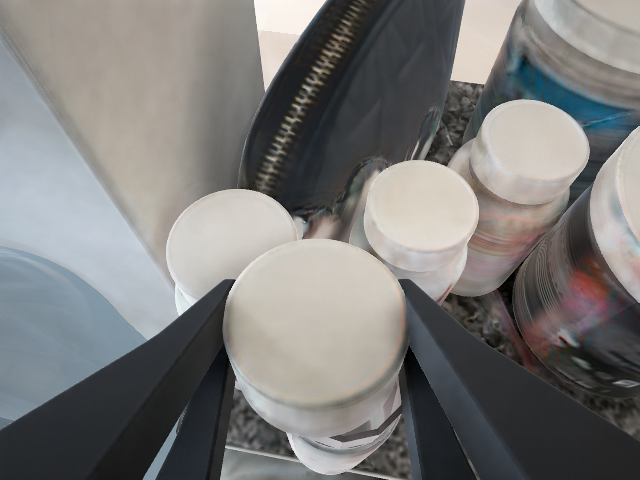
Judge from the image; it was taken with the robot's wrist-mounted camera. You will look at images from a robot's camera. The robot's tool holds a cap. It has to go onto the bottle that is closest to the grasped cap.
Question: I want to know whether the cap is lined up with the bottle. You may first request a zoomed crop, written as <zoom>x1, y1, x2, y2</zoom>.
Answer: <zoom>150, 160, 470, 480</zoom>
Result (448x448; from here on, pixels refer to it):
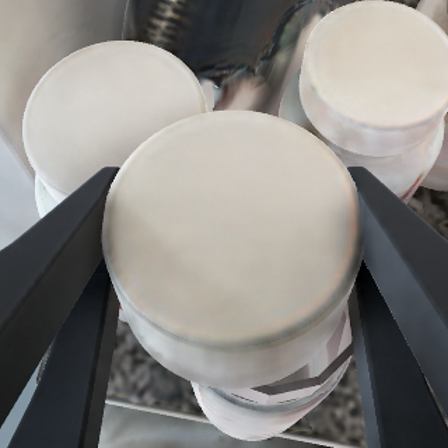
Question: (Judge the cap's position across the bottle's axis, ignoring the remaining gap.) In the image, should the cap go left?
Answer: No
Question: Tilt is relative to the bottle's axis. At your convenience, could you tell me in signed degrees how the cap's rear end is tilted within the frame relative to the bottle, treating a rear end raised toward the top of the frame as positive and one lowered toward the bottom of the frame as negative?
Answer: +8°
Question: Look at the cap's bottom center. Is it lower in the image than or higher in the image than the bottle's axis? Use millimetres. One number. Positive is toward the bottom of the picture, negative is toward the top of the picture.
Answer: -2.5
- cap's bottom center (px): (233, 271)
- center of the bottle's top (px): (274, 292)
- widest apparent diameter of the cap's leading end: 226 px
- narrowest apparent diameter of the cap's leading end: 215 px
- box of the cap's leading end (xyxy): [121, 174, 346, 391]
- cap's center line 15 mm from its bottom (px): (233, 234)
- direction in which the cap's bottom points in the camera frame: [0.00, 0.59, 0.81]
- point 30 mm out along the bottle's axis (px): (286, 242)
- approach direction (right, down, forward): [-0.01, 0.47, 0.88]
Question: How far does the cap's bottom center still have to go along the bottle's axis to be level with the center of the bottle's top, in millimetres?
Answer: Can't tell exactly from nearly end-on: about 0 to 8 mm. A look from the side would help.
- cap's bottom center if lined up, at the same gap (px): (275, 286)
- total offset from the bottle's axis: 7.7 mm
